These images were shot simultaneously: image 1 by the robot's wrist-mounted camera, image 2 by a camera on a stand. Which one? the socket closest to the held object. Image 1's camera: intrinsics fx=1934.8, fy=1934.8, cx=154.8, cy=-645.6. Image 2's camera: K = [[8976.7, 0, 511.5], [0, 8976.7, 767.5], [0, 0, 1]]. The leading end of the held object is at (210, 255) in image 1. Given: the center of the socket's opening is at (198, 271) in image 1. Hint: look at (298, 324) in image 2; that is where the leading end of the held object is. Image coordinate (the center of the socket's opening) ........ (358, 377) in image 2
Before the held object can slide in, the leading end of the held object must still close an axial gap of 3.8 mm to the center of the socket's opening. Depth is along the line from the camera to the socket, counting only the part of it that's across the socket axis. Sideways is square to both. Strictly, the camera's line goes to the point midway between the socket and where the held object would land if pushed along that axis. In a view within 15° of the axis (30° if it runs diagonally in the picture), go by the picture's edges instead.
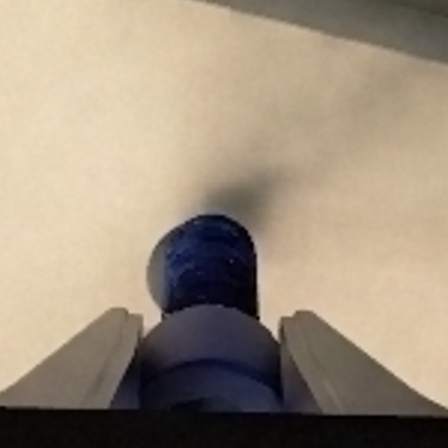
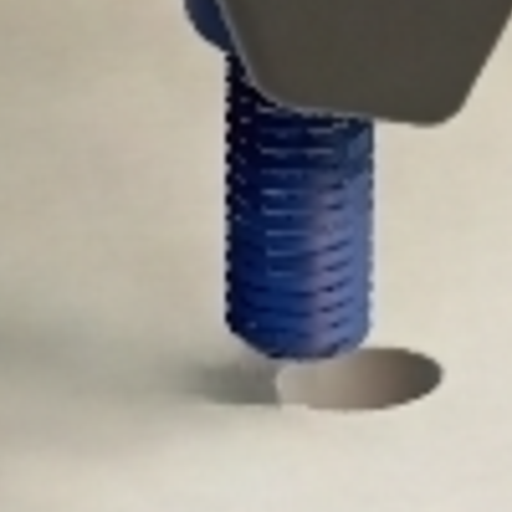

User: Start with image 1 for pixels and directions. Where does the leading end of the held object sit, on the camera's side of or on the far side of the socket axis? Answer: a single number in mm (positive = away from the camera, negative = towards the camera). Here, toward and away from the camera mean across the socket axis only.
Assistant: -2.9
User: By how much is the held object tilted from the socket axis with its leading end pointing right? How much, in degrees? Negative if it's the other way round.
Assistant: 10
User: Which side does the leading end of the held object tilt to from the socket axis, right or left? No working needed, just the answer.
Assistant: right
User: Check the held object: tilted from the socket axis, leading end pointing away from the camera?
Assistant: yes
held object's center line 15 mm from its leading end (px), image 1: (210, 347)
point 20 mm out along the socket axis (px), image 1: (247, 398)
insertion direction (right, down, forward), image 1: [-0.17, -0.04, 0.98]
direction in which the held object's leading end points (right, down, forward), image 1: [0.03, -0.02, 1.00]
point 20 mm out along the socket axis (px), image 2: (335, 36)
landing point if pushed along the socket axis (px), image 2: (302, 388)
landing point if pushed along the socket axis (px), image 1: (202, 234)
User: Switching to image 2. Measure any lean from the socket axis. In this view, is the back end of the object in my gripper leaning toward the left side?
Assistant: No
